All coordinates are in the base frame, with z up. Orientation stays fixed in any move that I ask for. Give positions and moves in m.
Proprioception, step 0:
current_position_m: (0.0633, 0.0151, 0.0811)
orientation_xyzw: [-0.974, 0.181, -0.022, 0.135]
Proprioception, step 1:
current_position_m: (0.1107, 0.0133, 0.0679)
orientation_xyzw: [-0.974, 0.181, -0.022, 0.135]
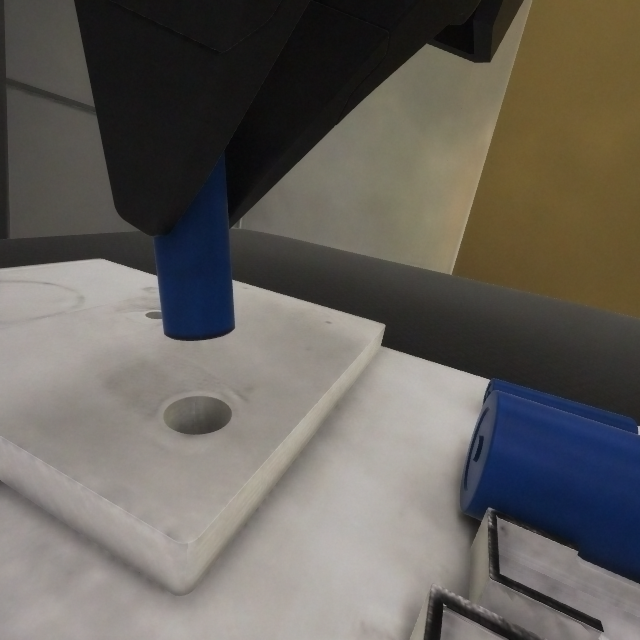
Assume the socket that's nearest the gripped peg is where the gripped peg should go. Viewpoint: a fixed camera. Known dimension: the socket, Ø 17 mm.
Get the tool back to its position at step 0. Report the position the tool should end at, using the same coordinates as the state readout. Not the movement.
(0.0633, 0.0151, 0.0811)
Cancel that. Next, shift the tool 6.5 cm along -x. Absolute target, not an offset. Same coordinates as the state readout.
(0.0457, 0.0133, 0.0679)
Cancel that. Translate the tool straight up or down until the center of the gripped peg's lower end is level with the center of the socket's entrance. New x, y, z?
(0.1107, 0.0133, 0.0426)
